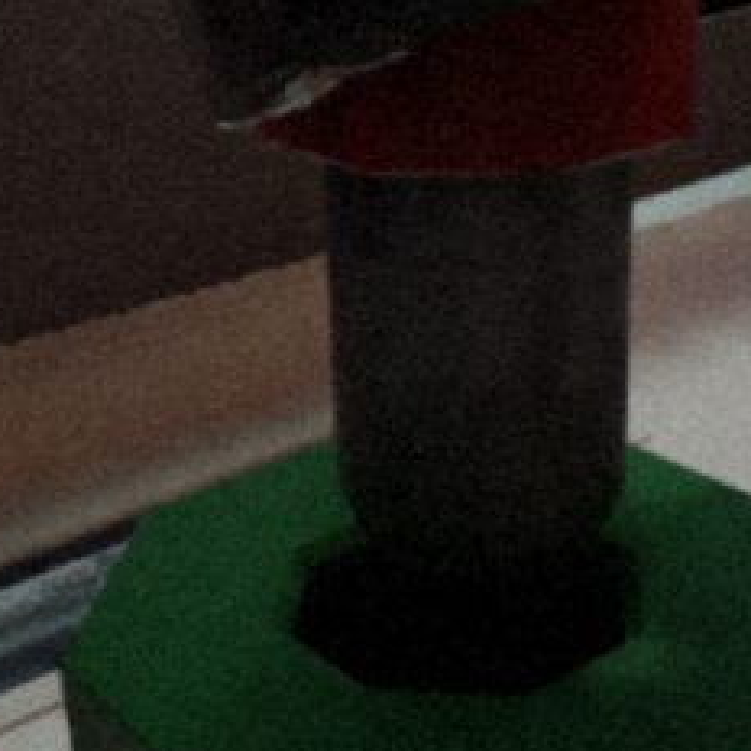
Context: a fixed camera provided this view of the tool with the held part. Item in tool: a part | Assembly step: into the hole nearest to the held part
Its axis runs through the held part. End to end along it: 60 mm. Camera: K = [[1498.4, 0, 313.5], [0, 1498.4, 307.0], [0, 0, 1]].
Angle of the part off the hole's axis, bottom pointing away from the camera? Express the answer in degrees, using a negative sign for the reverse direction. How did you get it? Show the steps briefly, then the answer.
Bottom at [480, 522]
30 mm back along its center line: [476, 195]
If it were straight, that would be at [473, 194]
The difference has a component of 1.2 px toward the camera
At about 3.28 px/mm, that's 1.2 / 3.28 = 0.4 mm
Its upper end leans asin(0.4 / 30) = 1° that way, so its bottom points away from the camera
So: +1
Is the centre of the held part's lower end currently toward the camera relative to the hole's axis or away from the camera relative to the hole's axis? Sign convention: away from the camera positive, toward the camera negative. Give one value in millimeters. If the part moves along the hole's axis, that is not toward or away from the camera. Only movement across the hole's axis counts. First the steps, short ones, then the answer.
Bottom at [480, 522], hole at [455, 591]
Gap along the axis ≈ 2.2 mm
Pushed straight in, it lands at [480, 544]
Its miss has a component of 46.4 px away from the camera
Scale that way ≈ 5.78 px/mm
Offset = 46.4 / 5.78 = 8.0 mm
So: +8.0
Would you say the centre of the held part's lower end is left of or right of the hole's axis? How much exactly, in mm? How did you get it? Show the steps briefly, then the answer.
Bottom at [480, 522], hole at [455, 591]
Gap along the axis ≈ 2.2 mm
Pushed straight in, it lands at [480, 544]
Its miss has a component of 26.7 px right
Scale that way ≈ 11.62 px/mm
Offset = 26.7 / 11.62 = 2.3 mm
So: right, 2.3 mm
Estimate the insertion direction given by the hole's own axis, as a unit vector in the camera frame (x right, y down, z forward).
[0.06, 0.94, 0.33]
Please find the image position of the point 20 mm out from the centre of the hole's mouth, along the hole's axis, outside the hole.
[449, 370]
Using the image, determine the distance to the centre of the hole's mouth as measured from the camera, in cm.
12.9 cm
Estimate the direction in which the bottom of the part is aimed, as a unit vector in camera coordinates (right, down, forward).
[0.05, 0.94, 0.35]
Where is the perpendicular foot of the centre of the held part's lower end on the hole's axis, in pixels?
[454, 567]
